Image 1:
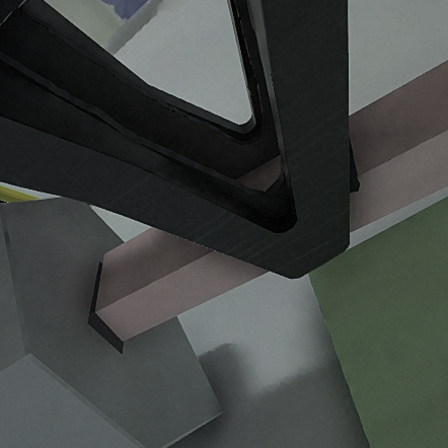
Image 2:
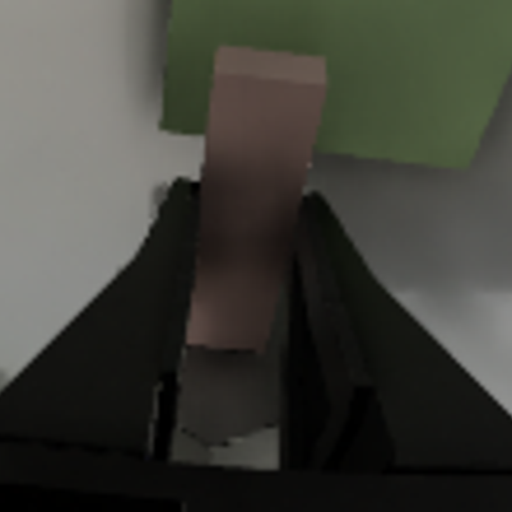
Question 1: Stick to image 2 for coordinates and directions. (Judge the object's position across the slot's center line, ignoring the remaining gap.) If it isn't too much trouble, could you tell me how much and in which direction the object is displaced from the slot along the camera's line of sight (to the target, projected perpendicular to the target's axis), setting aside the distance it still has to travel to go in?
1.7 mm toward the camera
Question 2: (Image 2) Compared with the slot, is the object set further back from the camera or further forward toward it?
Further forward
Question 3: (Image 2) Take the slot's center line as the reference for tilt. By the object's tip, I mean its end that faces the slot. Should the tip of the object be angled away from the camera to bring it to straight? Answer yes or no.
yes
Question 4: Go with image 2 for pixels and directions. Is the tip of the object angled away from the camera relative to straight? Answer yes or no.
no
